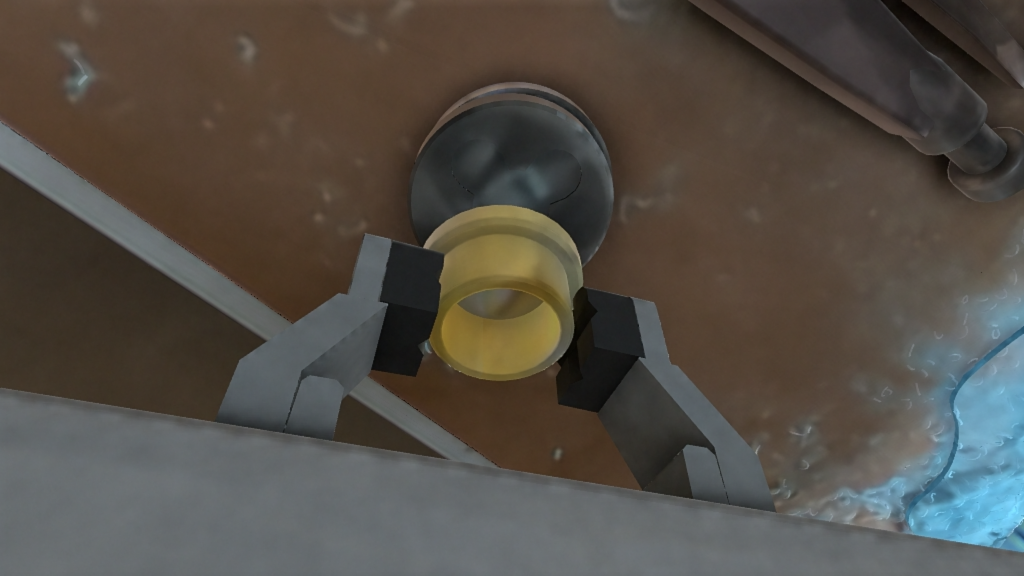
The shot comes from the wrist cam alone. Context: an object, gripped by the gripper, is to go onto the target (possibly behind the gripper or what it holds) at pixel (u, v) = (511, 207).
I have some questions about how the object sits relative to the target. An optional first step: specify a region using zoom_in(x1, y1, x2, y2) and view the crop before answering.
zoom_in(300, 0, 760, 460)
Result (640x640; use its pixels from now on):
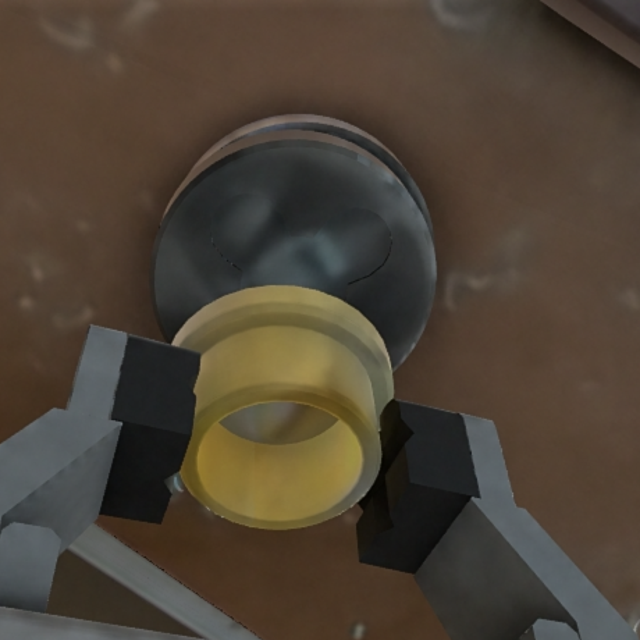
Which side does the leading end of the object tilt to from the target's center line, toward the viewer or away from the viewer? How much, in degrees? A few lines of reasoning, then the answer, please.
If it were straight, the object would be seen about 26° from end-on
It's seen about 39° from end-on
Its back end leans 39 - 26 = 13° away from the viewer, so its leading end points toward the viewer
Answer: toward, 13°
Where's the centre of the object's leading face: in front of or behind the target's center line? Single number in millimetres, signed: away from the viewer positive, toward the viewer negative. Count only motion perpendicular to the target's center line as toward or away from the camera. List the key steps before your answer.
Leading end at [277, 381], target at [294, 288]
Gap along the axis ≈ 24.8 mm
Pushed straight on, it lands at [273, 319]
Its miss has a component of 27.9 px away from the viewer
Scale that way ≈ 5.4 px/mm
Offset = 27.9 / 5.4 = 5.2 mm
Answer: 5.2
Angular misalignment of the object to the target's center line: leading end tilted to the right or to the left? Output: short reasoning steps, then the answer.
Leading end at [277, 381]
10 mm back along its center line: [278, 426]
If it were straight, that would be at [280, 413]
The difference has a component of 2.7 px to the left
At about 7.17 px/mm, that's 2.7 / 7.17 = 0.4 mm
Its back end leans asin(0.4 / 10) = 2° that way, so its leading end points to the right
Answer: right
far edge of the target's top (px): [306, 415]
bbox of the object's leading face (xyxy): [164, 285, 390, 462]
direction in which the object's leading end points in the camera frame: [-0.03, -0.64, 0.77]
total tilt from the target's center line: 13°
